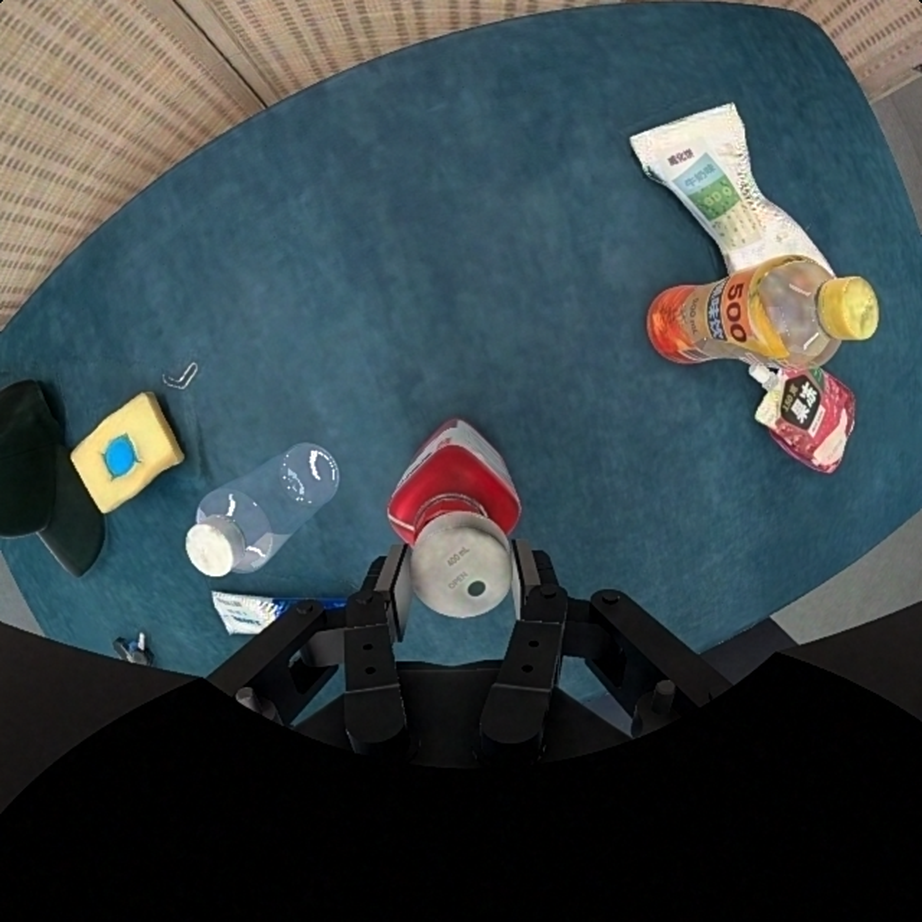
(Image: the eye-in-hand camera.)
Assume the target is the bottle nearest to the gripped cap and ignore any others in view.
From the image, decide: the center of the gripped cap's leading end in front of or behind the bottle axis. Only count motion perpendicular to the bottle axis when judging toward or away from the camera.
in front
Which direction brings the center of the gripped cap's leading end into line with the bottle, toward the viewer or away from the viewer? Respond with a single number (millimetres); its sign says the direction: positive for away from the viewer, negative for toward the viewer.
3
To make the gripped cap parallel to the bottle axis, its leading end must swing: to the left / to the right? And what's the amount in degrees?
left, 1°
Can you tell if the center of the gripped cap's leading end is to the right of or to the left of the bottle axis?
right
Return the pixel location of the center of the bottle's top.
(450, 544)
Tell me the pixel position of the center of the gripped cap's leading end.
(462, 556)
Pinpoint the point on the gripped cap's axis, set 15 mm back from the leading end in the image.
(461, 572)
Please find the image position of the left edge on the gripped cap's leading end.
(414, 553)
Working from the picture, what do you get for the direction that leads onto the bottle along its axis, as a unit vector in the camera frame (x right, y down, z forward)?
[0.01, -0.23, 0.97]
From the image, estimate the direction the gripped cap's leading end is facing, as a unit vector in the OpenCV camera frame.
[0.03, -0.23, 0.97]
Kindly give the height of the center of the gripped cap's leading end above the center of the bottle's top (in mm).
18 mm
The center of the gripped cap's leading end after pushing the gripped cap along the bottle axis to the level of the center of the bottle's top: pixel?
(462, 539)
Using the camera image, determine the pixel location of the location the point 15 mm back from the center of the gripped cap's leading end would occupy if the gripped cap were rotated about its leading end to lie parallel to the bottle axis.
(462, 572)
